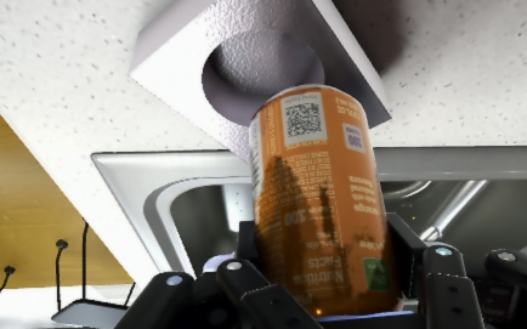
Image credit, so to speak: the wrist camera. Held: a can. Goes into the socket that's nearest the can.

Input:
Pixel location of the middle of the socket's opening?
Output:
(263, 85)

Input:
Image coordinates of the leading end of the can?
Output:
(305, 114)

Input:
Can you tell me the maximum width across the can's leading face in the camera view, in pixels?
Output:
95 px

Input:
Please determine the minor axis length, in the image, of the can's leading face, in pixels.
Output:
57 px

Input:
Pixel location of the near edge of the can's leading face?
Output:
(305, 82)

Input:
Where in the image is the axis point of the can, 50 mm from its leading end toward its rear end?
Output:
(317, 207)

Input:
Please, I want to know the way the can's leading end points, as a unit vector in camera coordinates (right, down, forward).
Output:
[-0.07, -0.91, 0.40]

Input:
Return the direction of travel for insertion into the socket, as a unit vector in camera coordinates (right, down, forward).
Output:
[-0.05, -0.84, 0.54]

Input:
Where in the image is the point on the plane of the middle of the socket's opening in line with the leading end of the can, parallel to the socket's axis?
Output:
(303, 96)

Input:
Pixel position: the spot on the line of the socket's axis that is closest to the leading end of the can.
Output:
(264, 104)

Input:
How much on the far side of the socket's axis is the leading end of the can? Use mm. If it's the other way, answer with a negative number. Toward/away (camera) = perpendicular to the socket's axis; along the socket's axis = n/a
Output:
+9.4

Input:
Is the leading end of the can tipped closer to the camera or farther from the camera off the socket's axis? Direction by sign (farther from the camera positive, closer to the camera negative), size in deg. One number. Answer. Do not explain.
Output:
-9

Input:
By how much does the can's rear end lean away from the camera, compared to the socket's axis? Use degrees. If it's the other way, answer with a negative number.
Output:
+9

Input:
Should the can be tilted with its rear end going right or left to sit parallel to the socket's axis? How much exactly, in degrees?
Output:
Left, 1 degree

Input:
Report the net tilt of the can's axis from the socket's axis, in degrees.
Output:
9 degrees
